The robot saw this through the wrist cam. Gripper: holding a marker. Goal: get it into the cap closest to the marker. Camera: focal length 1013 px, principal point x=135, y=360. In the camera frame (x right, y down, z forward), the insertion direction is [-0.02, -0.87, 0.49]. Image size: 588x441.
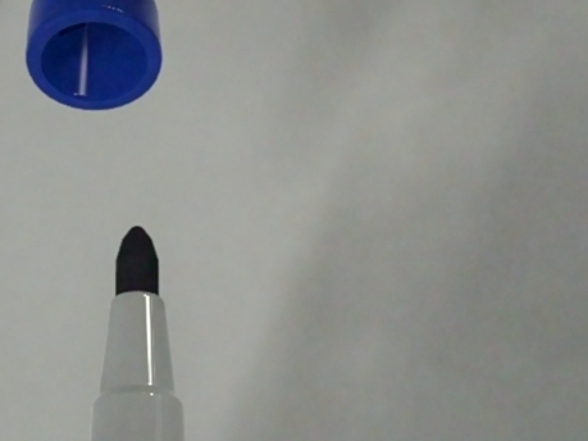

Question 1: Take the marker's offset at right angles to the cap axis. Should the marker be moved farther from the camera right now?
No
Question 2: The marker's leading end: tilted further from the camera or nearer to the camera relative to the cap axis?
nearer
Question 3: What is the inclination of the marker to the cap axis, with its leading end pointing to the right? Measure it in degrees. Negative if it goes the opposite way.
1
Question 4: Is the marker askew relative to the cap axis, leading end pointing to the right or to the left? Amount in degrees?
right, 1°
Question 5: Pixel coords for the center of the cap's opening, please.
x=94, y=64
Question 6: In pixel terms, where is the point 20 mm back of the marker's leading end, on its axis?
x=137, y=407
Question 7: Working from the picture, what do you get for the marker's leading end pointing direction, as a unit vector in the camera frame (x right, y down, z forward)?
[0.00, -0.94, 0.35]
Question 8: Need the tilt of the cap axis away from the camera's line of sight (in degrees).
45°
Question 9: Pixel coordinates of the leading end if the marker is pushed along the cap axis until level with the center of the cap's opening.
x=134, y=143
